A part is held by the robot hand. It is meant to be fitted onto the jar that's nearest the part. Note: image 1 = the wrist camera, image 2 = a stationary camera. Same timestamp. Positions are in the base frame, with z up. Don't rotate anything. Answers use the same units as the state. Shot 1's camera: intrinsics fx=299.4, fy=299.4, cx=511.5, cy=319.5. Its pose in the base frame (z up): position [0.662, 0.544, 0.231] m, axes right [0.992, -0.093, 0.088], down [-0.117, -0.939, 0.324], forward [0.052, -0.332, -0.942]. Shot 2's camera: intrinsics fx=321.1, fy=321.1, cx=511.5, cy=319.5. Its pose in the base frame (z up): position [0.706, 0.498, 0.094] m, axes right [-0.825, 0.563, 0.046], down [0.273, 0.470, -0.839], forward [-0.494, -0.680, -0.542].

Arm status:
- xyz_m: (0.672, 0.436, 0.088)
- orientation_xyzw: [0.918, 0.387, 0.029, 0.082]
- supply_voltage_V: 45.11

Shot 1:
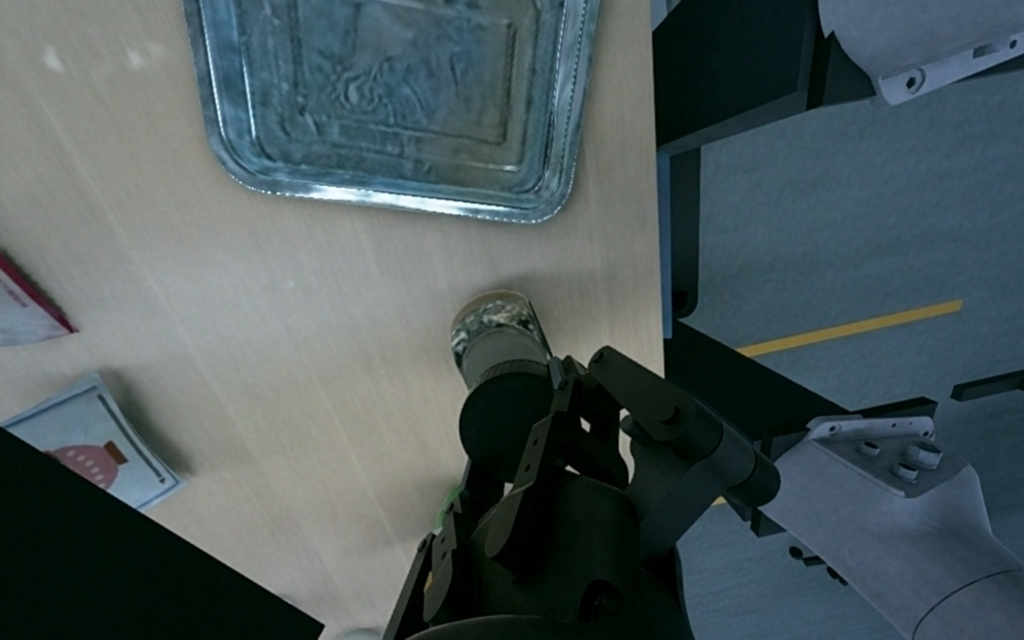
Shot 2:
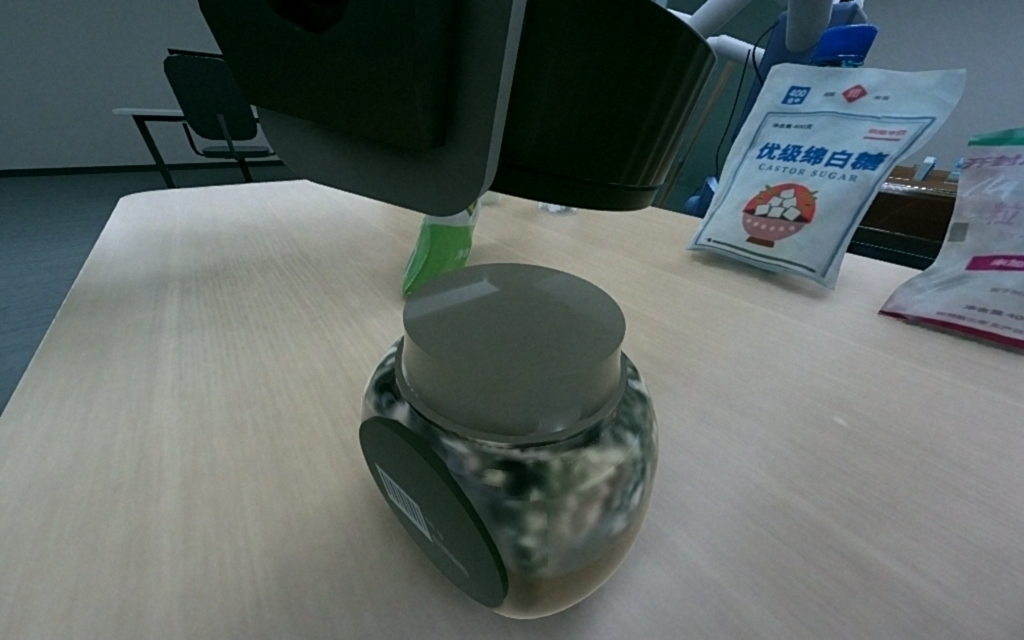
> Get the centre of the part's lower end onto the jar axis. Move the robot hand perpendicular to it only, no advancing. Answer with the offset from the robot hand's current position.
(-0.006, 0.003, 0.000)
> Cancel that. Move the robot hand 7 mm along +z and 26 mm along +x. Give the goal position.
(0.698, 0.436, 0.095)
